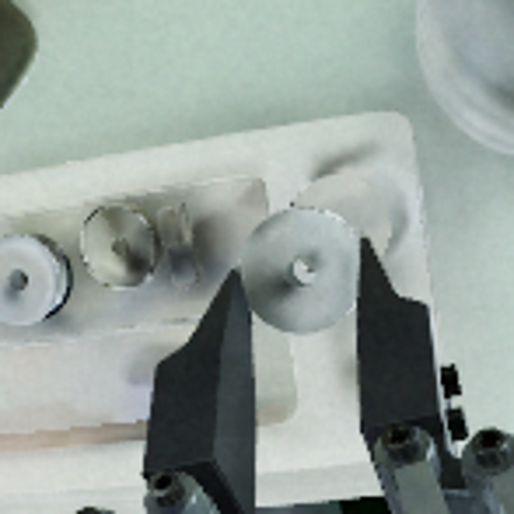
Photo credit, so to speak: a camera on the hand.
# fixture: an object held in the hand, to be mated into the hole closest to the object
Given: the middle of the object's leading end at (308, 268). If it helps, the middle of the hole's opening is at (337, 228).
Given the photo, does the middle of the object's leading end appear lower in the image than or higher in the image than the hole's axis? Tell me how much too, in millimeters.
6.3 mm lower
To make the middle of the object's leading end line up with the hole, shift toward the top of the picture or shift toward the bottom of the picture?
Up
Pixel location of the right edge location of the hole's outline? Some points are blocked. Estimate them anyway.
(390, 229)
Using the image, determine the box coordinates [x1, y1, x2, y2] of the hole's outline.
[284, 175, 390, 281]
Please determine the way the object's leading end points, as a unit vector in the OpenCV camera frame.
[0.18, -0.10, 0.98]
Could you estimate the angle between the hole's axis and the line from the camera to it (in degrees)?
6
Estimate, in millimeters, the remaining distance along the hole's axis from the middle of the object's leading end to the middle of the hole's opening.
Can't tell exactly when looking along the axis: probably 41 to 68 mm. A look from the side would help.
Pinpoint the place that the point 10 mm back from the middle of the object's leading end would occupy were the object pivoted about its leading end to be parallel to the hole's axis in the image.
(301, 272)
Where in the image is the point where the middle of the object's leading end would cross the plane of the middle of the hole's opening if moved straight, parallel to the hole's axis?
(332, 252)
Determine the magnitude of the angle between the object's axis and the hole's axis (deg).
2
